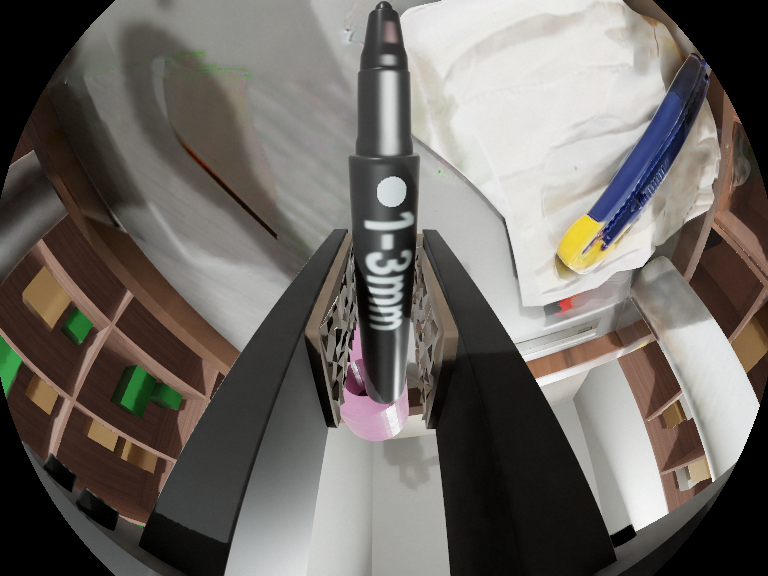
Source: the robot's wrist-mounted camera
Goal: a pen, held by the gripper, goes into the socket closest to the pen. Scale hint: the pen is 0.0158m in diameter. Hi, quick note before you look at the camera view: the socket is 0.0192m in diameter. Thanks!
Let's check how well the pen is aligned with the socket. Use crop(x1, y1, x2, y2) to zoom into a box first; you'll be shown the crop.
crop(300, 250, 500, 450)
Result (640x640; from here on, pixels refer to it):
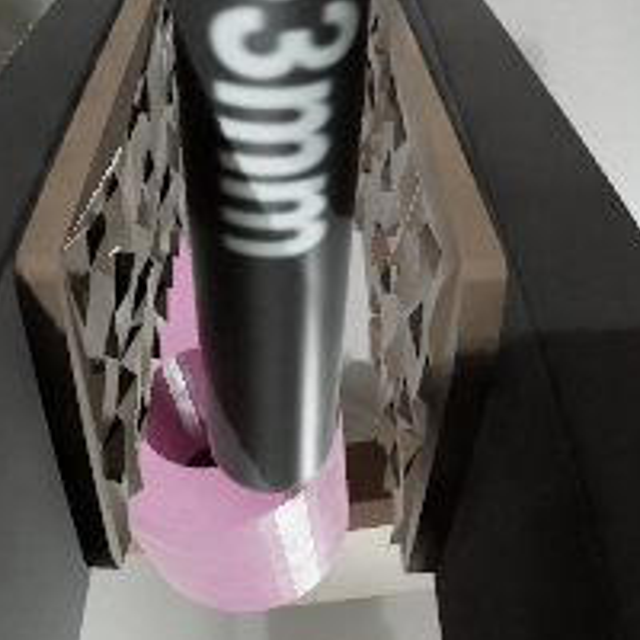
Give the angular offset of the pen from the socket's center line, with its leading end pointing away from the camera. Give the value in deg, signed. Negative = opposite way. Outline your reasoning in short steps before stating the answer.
Leading end at (271, 446)
50 mm back along its center line: (270, 137)
If it were straight, that would be at (210, 184)
The difference has a component of 34.4 px away from the camera
At about 8.33 px/mm, that's 34.4 / 8.33 = 4.1 mm
Its tail end leans asin(4.1 / 50) = 5° that way, so its leading end points towards the camera
Answer: -5
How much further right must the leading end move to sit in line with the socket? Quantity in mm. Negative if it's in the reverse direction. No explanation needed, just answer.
-6.7
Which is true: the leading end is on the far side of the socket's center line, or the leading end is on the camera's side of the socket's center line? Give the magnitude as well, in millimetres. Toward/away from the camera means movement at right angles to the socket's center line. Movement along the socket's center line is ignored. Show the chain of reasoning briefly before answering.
Leading end at (271, 446), socket at (205, 404)
Gap along the axis ≈ 2.0 mm
Pushed straight in, it lands at (272, 453)
Its miss has a component of 64.7 px towards the camera
Scale that way ≈ 6.54 px/mm
Offset = 64.7 / 6.54 = 9.9 mm
Answer: 9.9 mm to the camera's side
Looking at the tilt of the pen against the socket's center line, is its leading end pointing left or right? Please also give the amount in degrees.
7° left
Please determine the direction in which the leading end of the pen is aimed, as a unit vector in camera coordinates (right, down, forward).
[0.00, 0.80, 0.59]
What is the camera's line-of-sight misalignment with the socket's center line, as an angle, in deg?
30
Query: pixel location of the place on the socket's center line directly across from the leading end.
(203, 397)
